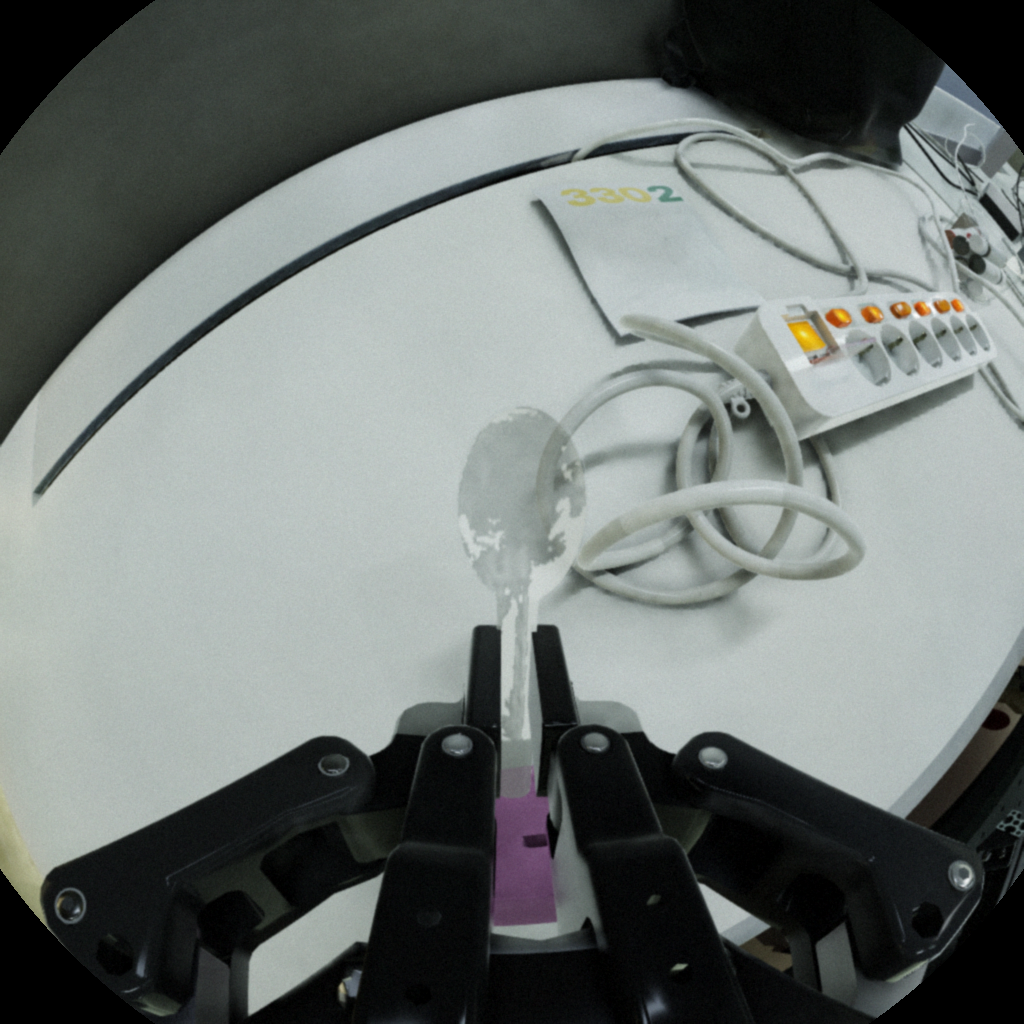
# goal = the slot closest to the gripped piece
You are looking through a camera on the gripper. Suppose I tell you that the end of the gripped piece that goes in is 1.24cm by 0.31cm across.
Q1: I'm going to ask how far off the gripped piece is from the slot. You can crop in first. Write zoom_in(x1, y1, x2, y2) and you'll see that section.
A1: zoom_in(430, 700, 620, 890)
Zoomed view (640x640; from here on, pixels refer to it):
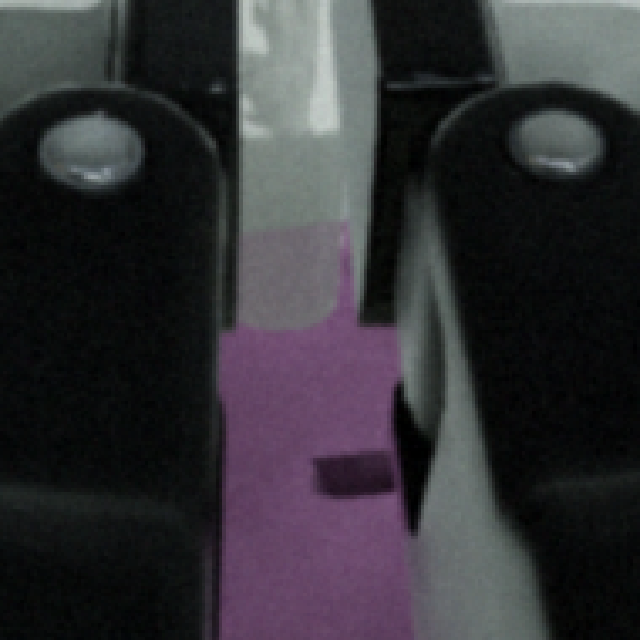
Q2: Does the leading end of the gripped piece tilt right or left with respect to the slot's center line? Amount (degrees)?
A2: Left, 13 degrees
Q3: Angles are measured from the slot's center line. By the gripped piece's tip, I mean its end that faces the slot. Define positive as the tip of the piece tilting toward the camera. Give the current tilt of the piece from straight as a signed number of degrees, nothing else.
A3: -4
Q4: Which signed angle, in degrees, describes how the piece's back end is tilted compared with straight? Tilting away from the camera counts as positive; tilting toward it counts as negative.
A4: -4°
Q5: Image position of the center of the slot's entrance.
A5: (379, 472)
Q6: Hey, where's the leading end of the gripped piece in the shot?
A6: (269, 322)
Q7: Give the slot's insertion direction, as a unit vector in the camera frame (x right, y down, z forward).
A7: [0.20, 0.93, 0.29]
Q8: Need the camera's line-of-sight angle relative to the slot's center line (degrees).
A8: 30 degrees
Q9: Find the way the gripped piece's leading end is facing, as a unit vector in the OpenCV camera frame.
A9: [-0.03, 0.95, 0.30]
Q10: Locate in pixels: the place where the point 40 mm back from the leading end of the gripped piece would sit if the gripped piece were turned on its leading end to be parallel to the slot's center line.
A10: (168, 52)
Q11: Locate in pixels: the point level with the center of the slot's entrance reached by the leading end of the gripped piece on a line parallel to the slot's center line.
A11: (333, 478)
